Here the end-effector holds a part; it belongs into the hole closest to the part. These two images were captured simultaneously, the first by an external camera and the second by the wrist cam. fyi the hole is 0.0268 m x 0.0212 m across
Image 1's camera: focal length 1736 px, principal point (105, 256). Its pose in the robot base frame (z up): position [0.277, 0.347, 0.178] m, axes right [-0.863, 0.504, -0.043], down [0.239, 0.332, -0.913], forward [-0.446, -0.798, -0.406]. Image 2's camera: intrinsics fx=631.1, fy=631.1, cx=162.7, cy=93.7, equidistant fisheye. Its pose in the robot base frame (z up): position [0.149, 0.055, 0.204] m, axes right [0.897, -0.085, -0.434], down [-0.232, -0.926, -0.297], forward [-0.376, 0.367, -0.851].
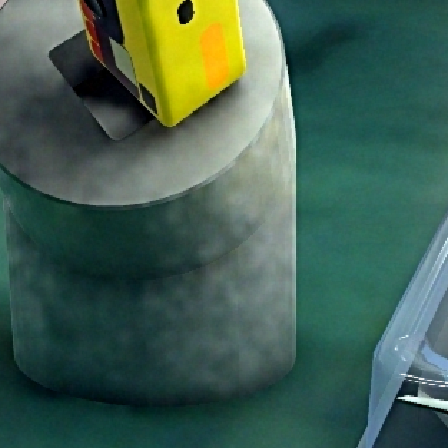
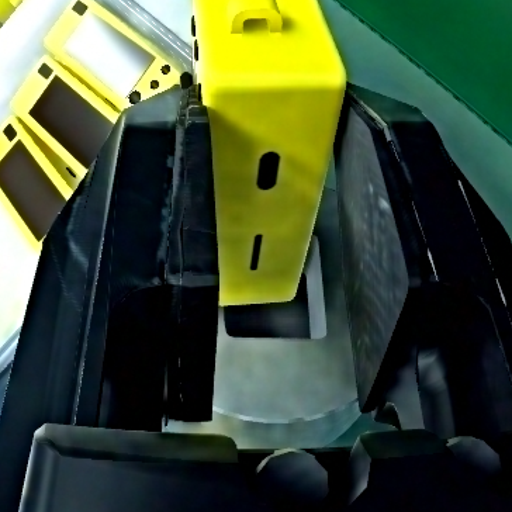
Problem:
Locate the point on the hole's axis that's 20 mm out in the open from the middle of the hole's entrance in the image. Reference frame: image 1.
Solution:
(107, 10)
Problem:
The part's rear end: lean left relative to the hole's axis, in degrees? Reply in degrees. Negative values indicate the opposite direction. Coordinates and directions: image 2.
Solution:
1.3
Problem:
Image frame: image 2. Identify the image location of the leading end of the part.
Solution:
(240, 257)
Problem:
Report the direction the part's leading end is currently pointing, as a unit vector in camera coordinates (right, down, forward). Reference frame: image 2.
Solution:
[0.03, 0.75, 0.66]
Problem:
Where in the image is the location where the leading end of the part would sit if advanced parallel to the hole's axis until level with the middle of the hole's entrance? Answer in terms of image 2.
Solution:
(240, 260)
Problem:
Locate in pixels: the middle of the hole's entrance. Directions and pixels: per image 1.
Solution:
(124, 69)
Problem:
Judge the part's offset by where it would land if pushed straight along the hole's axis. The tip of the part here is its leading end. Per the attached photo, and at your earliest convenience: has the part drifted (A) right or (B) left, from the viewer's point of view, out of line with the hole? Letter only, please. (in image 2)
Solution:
B
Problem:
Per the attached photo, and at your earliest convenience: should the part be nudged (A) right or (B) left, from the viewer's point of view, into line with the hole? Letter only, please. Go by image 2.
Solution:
A
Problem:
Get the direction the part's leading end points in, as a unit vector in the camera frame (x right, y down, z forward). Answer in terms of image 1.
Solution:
[0.15, 0.48, 0.87]
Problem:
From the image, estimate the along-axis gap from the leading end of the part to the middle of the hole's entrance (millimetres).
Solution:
1 mm
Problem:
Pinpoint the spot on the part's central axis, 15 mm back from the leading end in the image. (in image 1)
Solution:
(159, 19)
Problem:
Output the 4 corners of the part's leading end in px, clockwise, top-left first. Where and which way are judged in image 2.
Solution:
(191, 213), (277, 209), (294, 303), (198, 310)
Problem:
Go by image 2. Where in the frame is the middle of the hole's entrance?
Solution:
(274, 282)
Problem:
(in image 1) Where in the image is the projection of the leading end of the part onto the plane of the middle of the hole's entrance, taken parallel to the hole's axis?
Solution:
(169, 68)
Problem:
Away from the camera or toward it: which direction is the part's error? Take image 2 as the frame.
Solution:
Away from the camera.
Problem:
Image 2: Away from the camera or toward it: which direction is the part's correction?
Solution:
Toward the camera.
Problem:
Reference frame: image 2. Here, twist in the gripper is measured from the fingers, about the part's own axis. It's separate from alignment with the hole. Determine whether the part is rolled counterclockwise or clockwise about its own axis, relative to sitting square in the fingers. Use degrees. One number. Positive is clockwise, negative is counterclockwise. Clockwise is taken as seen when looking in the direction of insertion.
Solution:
-5.3
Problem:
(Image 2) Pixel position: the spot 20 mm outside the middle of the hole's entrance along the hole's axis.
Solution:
(287, 227)
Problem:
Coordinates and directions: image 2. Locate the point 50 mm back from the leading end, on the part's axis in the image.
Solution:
(260, 78)
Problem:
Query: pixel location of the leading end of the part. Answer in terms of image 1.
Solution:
(168, 64)
